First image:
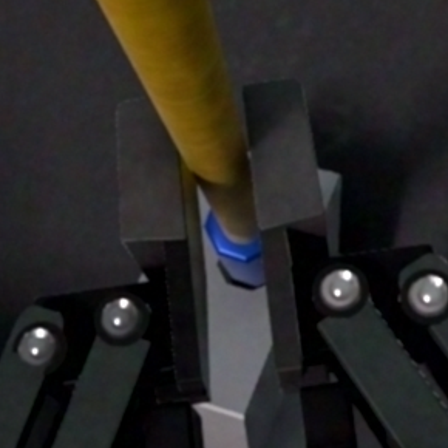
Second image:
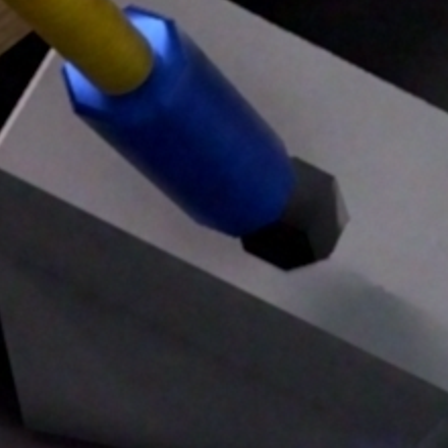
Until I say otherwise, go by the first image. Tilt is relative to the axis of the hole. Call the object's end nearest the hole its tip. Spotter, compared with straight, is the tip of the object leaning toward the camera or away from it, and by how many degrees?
Away from the camera, 25°
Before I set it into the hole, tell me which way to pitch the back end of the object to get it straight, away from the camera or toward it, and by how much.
Away from the camera by 25°
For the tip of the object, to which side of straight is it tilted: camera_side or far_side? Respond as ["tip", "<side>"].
["tip", "far_side"]
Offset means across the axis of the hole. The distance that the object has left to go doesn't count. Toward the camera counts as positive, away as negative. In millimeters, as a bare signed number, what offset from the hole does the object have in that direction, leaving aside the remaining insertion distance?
8.0
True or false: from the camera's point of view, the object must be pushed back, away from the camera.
True
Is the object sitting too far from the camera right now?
No
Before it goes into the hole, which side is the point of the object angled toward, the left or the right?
It's angled toward the right.
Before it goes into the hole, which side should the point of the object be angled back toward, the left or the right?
It should be angled back toward the left.
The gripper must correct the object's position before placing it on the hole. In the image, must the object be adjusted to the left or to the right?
To the left
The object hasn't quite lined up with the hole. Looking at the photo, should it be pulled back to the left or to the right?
It should be pulled back to the left.
